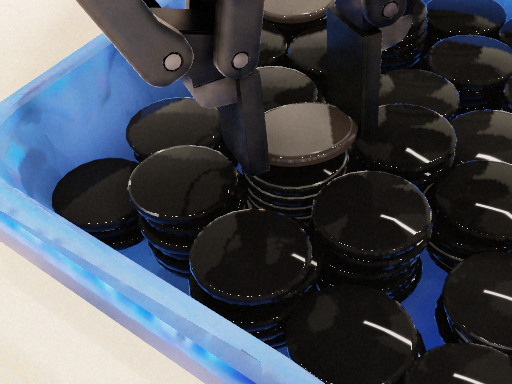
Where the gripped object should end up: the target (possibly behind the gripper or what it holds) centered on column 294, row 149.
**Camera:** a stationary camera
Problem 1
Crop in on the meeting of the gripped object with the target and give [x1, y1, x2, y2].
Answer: [240, 40, 420, 220]
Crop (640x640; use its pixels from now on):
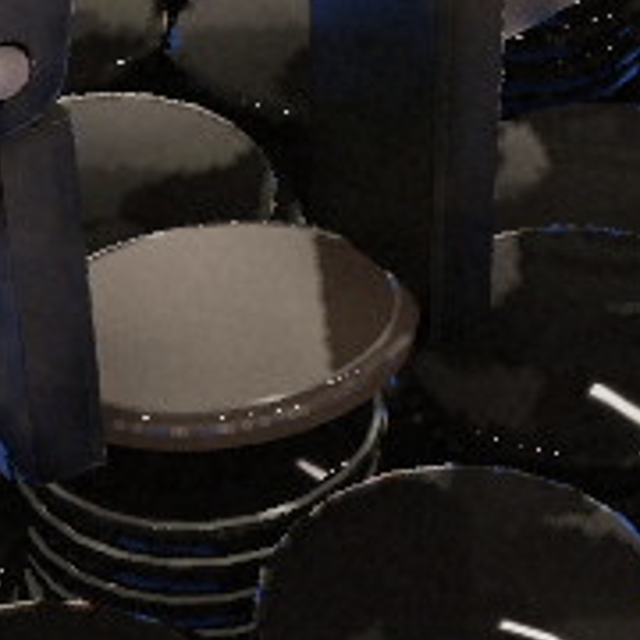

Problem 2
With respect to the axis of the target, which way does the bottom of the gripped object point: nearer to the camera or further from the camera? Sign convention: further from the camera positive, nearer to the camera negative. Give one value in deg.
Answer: -9

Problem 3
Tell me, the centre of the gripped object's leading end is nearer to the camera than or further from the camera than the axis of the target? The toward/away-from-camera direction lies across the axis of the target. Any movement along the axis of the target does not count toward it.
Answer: nearer

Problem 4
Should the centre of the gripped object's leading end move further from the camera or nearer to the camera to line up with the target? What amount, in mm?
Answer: further, 5.2 mm
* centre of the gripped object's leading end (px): x=215, y=343
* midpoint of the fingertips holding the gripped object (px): x=216, y=351
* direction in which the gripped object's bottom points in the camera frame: [0.14, 0.82, 0.56]
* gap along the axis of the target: 9.8 mm
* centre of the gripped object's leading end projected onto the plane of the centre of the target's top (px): x=218, y=424
